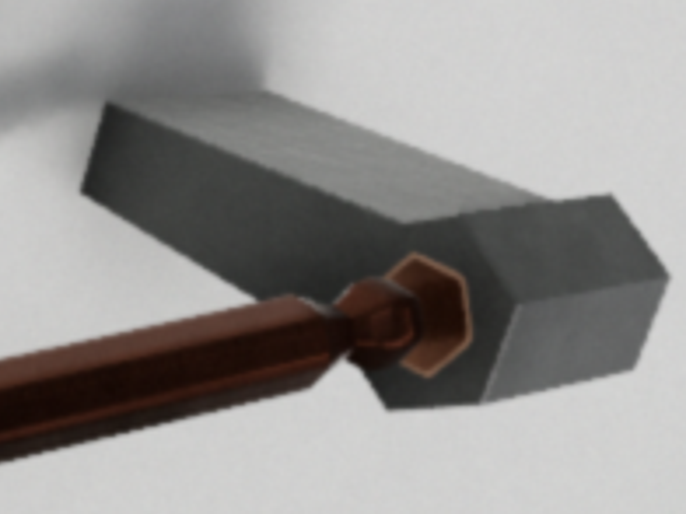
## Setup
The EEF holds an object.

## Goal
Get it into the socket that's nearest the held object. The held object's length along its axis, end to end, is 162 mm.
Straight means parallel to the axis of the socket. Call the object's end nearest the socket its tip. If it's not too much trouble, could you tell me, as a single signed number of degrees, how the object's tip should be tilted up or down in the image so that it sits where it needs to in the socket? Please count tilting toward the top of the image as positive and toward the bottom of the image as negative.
-1.9°
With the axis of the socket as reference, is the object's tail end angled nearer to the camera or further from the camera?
further
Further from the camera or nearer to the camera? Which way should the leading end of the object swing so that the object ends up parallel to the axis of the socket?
further
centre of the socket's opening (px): (420, 315)
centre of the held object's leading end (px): (409, 317)
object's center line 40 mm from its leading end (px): (49, 397)
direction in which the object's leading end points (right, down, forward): [0.89, -0.19, 0.42]
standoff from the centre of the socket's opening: 1.6 mm
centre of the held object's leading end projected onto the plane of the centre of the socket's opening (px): (419, 315)
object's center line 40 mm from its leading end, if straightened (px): (135, 366)
